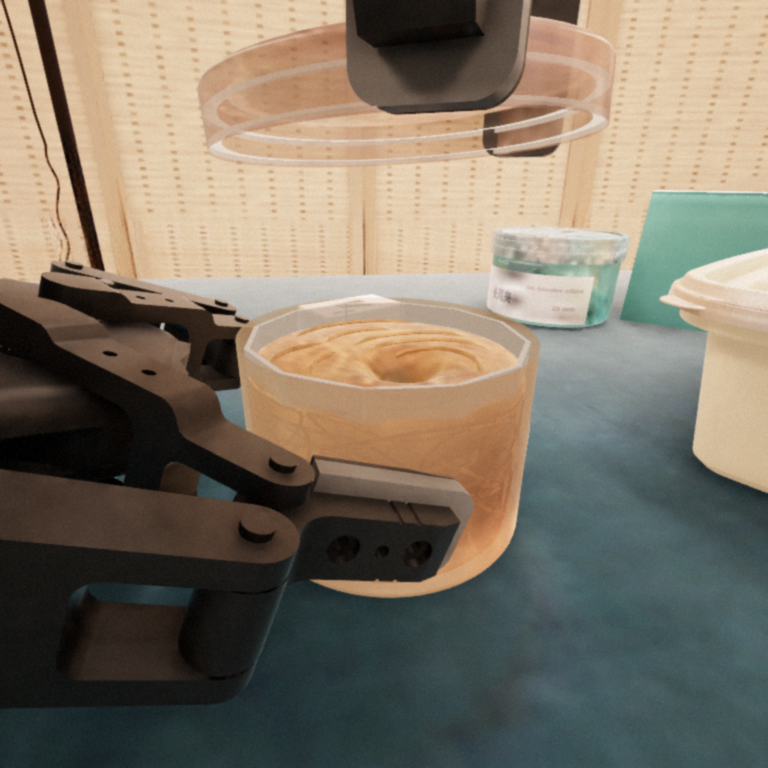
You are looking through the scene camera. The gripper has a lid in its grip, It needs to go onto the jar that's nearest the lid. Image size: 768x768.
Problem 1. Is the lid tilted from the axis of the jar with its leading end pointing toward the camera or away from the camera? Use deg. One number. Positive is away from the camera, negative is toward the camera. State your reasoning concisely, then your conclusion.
If it were straight, the lid would be seen about 94° from end-on
It's seen about 96° from end-on
Its top leans 96 - 94 = 2° away from the camera, so its leading end points toward the camera
Answer: -2
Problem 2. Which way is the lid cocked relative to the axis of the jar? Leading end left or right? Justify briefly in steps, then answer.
Leading end at (403, 147)
10 mm back along its center line: (401, 98)
If it were straight, that would be at (404, 97)
The difference has a component of 3.3 px left
At about 4.45 px/mm, that's 3.3 / 4.45 = 0.7 mm
Its top leans asin(0.7 / 10) = 4° that way, so its leading end points right
Answer: Right
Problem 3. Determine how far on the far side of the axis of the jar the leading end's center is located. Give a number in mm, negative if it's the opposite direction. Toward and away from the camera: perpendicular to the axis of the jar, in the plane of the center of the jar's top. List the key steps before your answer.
Leading end at (403, 147), jar at (387, 333)
Gap along the axis ≈ 47.0 mm
Pushed straight on, it lands at (397, 340)
Its miss has a component of 6.2 px toward the camera
Scale that way ≈ 1.08 px/mm
Offset = 6.2 / 1.08 = 5.7 mm
Answer: -5.7
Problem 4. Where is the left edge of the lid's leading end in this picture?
(221, 159)
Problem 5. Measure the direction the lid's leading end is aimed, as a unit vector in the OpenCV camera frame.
[0.06, 0.93, 0.36]
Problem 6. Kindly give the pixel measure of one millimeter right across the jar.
3.5
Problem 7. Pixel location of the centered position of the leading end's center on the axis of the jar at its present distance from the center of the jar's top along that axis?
(391, 149)
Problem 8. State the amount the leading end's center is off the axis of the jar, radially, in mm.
6.4 mm
